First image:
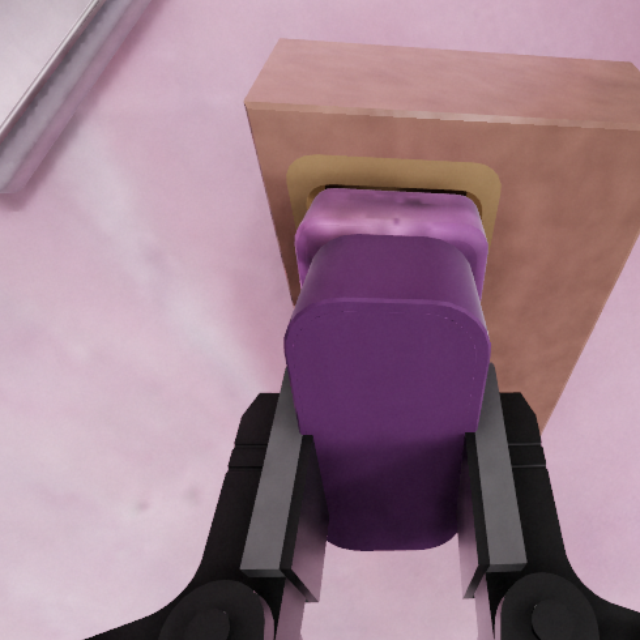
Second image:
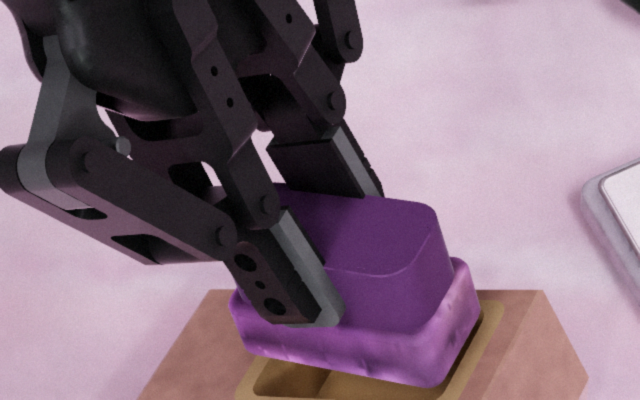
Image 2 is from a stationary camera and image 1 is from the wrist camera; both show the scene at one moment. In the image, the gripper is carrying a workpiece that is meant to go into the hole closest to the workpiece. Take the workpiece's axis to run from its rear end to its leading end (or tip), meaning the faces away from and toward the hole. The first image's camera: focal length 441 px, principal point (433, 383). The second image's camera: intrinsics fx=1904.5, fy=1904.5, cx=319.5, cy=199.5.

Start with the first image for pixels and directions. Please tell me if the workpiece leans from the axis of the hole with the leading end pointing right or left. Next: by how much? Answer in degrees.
0°

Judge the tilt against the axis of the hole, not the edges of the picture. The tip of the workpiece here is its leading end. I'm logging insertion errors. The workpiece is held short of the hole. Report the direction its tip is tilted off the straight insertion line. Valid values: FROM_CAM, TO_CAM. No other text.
FROM_CAM

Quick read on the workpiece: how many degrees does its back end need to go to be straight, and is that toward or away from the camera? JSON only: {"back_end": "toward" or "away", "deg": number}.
{"back_end": "away", "deg": 12}

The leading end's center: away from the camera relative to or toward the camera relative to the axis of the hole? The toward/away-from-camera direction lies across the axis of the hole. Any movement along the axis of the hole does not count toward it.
Toward

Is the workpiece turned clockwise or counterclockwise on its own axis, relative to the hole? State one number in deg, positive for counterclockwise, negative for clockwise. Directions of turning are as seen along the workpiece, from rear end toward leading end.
0

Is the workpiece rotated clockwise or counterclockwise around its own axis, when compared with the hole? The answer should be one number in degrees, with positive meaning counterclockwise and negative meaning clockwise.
0
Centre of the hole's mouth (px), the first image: (395, 313)
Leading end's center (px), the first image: (395, 328)
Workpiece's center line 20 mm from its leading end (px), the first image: (394, 382)
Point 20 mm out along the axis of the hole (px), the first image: (394, 373)
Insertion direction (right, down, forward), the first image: [-0.04, -0.79, 0.62]
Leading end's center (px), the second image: (362, 331)
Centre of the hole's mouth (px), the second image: (366, 352)
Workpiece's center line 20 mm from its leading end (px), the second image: (343, 280)
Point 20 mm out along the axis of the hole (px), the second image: (335, 302)
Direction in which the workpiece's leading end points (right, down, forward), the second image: [0.26, 0.73, 0.64]
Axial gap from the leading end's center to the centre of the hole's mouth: 8.8 mm
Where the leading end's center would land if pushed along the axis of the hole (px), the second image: (375, 353)
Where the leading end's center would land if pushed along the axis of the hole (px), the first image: (396, 303)
